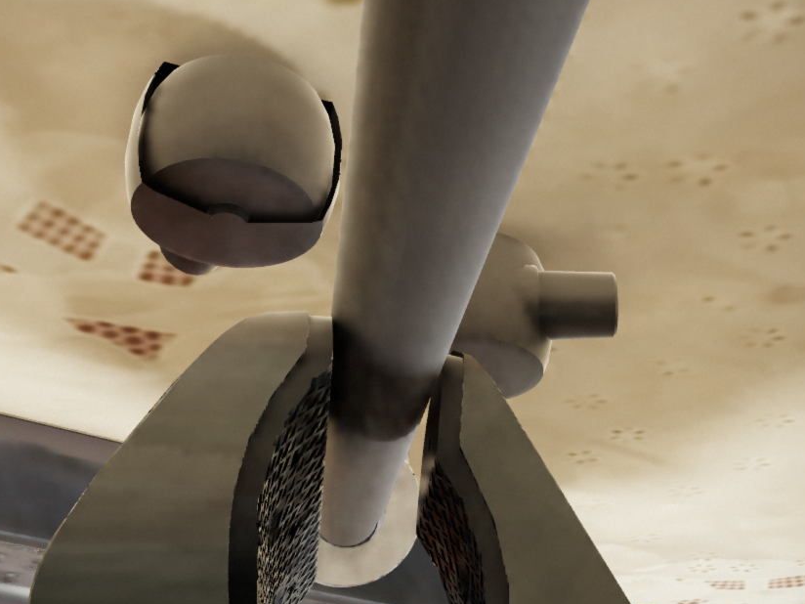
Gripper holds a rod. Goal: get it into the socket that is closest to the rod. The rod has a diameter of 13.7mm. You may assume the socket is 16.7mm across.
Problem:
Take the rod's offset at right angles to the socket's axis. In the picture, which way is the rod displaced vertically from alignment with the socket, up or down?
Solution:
Down
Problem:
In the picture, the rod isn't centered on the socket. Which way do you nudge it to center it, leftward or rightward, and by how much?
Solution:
Rightward, 0.7 mm
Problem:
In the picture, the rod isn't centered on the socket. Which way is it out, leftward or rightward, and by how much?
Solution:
Leftward, 0.7 mm
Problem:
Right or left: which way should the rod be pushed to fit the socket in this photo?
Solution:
It should be pushed to the right.
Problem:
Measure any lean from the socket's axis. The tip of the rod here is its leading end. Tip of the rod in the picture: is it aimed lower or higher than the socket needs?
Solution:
lower
